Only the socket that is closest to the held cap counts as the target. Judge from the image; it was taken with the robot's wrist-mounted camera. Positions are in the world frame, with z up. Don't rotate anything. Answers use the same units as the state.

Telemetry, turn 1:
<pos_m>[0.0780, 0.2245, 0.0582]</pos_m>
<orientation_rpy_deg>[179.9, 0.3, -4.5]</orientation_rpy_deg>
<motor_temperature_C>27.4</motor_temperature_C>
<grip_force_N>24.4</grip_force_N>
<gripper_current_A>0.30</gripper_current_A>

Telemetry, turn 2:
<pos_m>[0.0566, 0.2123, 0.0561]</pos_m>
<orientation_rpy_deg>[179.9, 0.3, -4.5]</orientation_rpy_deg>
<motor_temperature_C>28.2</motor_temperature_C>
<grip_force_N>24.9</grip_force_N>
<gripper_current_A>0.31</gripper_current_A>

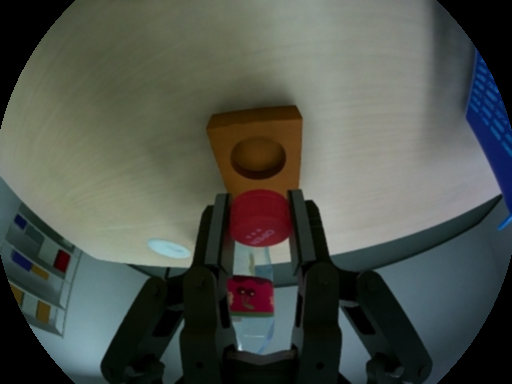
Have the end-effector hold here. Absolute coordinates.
[0.0566, 0.2123, 0.0561]

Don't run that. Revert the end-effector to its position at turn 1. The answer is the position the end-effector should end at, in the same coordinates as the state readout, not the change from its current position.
[0.0780, 0.2245, 0.0582]

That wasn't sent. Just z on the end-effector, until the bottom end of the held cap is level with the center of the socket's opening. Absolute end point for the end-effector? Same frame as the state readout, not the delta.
[0.0566, 0.2123, 0.0213]
